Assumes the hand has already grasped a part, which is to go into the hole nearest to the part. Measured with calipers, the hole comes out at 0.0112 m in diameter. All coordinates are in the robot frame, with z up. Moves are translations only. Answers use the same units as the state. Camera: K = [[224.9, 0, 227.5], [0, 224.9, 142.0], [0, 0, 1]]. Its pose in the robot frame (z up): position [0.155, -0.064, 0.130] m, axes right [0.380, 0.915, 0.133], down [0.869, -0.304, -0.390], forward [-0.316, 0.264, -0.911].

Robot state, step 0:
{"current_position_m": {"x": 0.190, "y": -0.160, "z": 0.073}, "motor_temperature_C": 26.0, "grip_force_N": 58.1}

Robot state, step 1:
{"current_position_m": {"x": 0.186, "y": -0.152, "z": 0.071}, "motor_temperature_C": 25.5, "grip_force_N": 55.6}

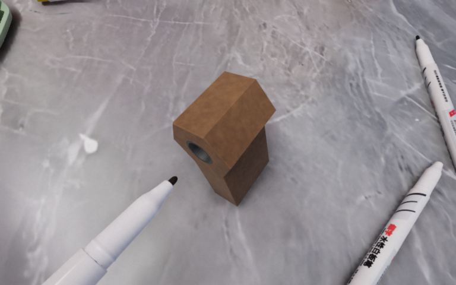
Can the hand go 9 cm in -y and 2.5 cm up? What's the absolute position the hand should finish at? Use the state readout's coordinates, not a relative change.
{"x": 0.186, "y": -0.242, "z": 0.096}
